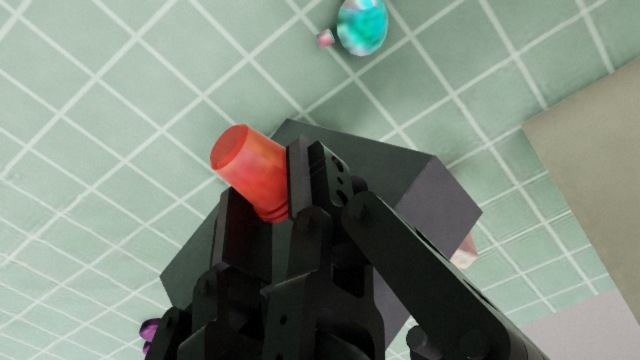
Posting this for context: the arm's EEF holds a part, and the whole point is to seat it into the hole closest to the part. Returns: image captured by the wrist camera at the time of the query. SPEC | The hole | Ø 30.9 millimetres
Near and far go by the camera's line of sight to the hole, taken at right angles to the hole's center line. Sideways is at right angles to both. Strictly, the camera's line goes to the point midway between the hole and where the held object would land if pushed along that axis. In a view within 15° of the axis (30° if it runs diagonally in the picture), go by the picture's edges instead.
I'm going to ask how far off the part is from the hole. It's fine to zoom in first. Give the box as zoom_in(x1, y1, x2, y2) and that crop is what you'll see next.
zoom_in(210, 90, 430, 310)
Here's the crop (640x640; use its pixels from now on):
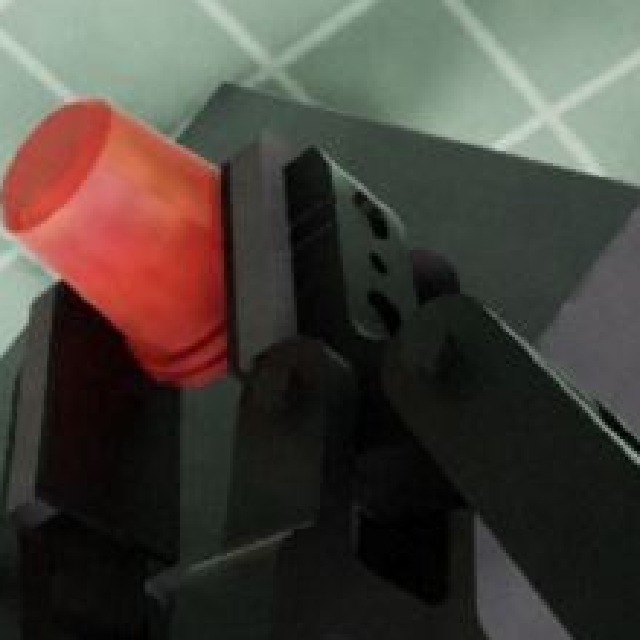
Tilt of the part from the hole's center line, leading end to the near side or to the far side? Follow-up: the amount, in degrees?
4.1° to the far side
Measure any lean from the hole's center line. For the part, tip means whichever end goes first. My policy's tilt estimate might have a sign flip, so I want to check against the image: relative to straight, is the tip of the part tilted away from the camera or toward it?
The tip is tilted away from the camera.
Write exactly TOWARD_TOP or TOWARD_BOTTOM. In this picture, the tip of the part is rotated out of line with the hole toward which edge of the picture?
TOWARD_TOP
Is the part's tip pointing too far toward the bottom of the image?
No
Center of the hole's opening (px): (372, 335)
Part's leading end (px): (223, 287)
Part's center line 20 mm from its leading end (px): (114, 207)
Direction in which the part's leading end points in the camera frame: [0.64, 0.51, 0.57]
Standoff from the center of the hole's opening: 25 mm
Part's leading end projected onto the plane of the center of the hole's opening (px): (340, 387)
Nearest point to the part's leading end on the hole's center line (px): (259, 234)
